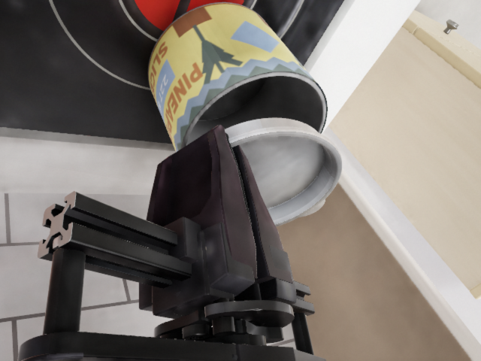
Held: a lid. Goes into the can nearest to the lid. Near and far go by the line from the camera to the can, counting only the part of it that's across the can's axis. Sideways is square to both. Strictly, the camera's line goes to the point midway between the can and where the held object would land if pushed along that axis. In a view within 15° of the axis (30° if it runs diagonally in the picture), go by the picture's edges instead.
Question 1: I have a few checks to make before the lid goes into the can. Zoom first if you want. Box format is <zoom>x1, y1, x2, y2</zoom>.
<zoom>120, 0, 370, 250</zoom>
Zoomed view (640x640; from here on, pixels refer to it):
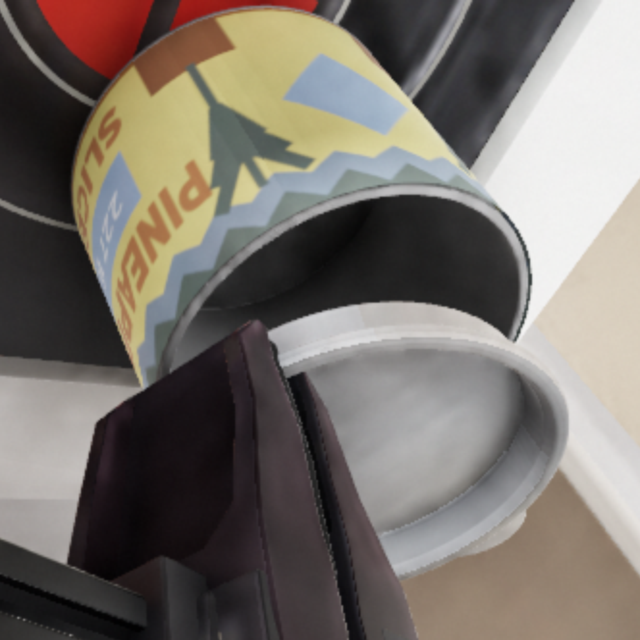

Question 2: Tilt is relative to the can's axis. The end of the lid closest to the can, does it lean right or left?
It leans right.

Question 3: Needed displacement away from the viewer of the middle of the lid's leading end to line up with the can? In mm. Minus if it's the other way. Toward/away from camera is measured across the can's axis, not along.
-5.3

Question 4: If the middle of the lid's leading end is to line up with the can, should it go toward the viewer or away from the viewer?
Toward

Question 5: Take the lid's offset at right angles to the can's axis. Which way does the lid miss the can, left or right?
left

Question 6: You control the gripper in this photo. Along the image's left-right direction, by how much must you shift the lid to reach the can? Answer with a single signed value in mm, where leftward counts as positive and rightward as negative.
-6.7 mm
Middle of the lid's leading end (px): (346, 438)
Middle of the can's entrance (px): (351, 359)
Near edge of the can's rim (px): (282, 233)
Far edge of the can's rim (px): (400, 451)
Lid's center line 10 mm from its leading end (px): (362, 490)
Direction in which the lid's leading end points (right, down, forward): [-0.21, -0.79, 0.58]
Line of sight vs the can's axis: 50.6 degrees
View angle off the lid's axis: 54.0 degrees
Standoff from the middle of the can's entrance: 8.8 mm
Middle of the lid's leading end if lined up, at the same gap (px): (374, 398)
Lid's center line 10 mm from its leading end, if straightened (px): (373, 486)
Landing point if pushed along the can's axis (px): (324, 399)
